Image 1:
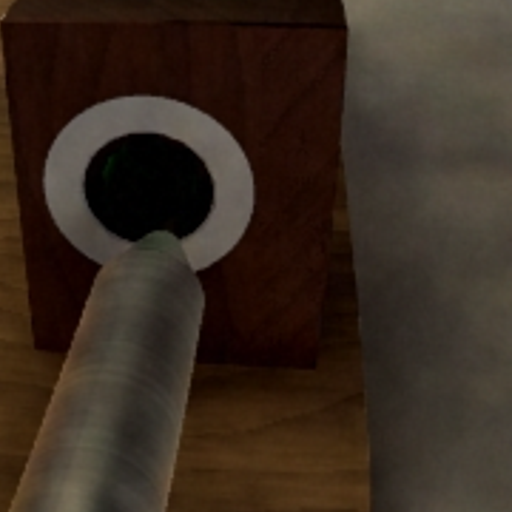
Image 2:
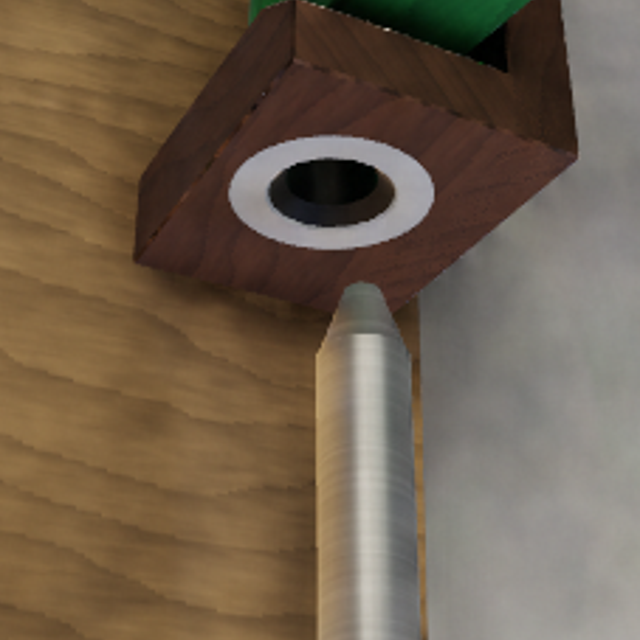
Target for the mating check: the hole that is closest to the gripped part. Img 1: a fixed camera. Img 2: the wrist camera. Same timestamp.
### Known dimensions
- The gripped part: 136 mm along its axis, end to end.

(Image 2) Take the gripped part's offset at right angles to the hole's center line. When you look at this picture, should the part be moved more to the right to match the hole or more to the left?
left
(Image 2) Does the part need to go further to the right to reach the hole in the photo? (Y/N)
N
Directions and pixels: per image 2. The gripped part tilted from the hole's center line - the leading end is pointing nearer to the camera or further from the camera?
Further
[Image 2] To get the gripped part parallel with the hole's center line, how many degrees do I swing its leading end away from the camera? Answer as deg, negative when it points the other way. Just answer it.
-3.9
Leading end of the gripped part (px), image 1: x=161, y=247
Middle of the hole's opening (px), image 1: x=147, y=190
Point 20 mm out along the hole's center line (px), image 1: x=117, y=319
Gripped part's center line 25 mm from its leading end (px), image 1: x=107, y=445
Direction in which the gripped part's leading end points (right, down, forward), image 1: [0.23, -0.42, 0.88]
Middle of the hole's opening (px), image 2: x=331, y=194
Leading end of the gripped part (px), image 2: x=361, y=290
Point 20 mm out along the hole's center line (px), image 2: x=331, y=367
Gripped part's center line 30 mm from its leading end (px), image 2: x=368, y=573
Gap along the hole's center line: 11 mm
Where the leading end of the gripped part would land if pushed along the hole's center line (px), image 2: x=360, y=194
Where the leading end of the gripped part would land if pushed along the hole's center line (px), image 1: x=174, y=179
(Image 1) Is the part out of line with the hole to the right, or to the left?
right
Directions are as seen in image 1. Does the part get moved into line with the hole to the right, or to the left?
left
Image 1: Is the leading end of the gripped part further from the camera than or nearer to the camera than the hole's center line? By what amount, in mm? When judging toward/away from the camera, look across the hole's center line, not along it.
Nearer, 2 mm
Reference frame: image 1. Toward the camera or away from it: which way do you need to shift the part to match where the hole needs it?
Away
